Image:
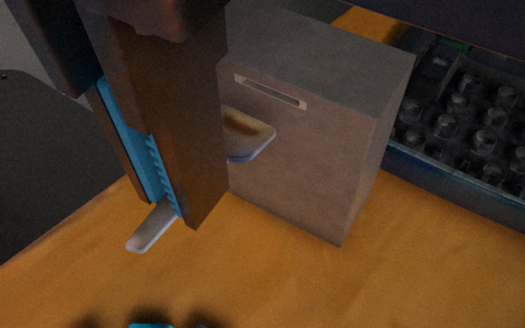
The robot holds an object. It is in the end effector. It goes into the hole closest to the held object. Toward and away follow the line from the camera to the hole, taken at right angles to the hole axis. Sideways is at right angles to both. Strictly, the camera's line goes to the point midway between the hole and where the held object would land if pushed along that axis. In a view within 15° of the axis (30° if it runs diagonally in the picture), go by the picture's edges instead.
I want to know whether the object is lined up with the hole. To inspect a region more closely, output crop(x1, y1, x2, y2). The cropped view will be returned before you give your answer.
crop(130, 48, 410, 328)
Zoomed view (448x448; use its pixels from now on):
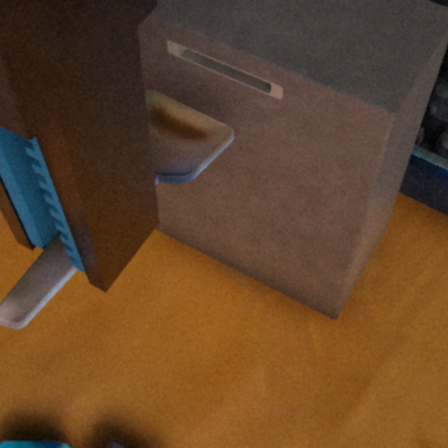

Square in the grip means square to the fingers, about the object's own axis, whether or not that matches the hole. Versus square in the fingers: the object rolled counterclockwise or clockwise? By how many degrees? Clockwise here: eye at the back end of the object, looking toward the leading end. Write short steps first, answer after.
Across its leading end, its midline runs from (149, 90) to (237, 128)
Square in the fingers, that would run from (149, 90) to (237, 128)
So it's rolled about 0°
Answer: 0°

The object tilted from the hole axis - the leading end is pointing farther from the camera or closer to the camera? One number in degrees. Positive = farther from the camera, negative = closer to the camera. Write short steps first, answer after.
Leading end at (192, 109)
50 mm back along its center line: (38, 280)
If it were straight, that would be at (42, 285)
The difference has a component of 1.5 px closer to the camera
At about 2.0 px/mm, that's 1.5 / 2.0 = 0.8 mm
Its back end leans asin(0.8 / 50) = 1° that way, so its leading end points farther from the camera
Answer: 1

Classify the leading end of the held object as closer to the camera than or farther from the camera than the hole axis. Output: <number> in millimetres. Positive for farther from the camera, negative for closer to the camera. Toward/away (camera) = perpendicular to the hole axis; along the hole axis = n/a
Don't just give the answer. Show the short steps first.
Leading end at (192, 109), hole at (223, 69)
Gap along the axis ≈ 12.4 mm
Pushed straight in, it lands at (222, 74)
Its miss has a component of 4.4 px farther from the camera
Scale that way ≈ 2.99 px/mm
Offset = 4.4 / 2.99 = 1.5 mm
Answer: 1.5

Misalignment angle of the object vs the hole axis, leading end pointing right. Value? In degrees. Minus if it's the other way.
1

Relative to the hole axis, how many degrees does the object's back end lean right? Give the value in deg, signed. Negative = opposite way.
-1

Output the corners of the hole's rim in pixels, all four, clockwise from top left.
(177, 45), (271, 83), (270, 94), (177, 55)

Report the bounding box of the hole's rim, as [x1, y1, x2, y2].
[177, 45, 271, 94]

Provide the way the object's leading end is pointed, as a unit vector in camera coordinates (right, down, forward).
[0.52, -0.65, 0.56]

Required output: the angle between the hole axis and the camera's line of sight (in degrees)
50°

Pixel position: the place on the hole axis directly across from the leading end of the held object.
(193, 104)

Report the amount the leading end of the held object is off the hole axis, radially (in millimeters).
1.5 mm
